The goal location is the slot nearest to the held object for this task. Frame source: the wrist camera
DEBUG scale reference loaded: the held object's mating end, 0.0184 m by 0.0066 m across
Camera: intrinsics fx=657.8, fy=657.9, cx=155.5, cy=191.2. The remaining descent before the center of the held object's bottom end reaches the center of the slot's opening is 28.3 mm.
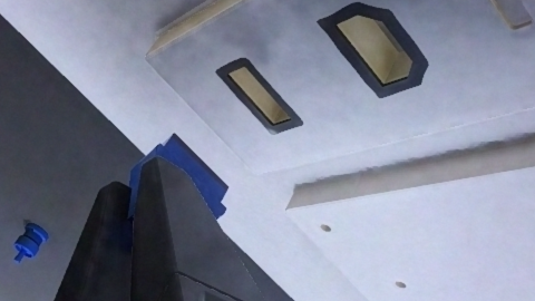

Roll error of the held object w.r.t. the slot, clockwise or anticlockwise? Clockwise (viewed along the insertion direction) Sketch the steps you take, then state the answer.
Across its leading end, its midline runs from (165, 140) to (220, 194)
Matched to the slot, that would run from (170, 137) to (215, 197)
So it's rolled about 10° anticlockwise
=> Anticlockwise
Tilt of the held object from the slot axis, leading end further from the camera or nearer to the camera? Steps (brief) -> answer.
If it were straight, the held object would be seen about 59° from end-on
It's seen about 34° from end-on
Its rear end leans 59 - 34 = 25° nearer to the camera, so its leading end points further from the camera
=> Further
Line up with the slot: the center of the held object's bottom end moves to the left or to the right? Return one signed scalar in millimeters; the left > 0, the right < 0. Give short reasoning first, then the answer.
Leading end at (193, 167), slot at (259, 97)
Gap along the axis ≈ 28.3 mm
Pushed straight in, it lands at (243, 87)
Its miss has a component of 18.8 px to the left
Scale that way ≈ 3.88 px/mm
Offset = 18.8 / 3.88 = 4.8 mm
=> -4.8
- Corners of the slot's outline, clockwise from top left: (225, 74), (244, 66), (292, 119), (272, 126)
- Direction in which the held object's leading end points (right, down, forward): [0.35, -0.50, 0.79]
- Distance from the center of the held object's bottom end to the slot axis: 4.9 mm
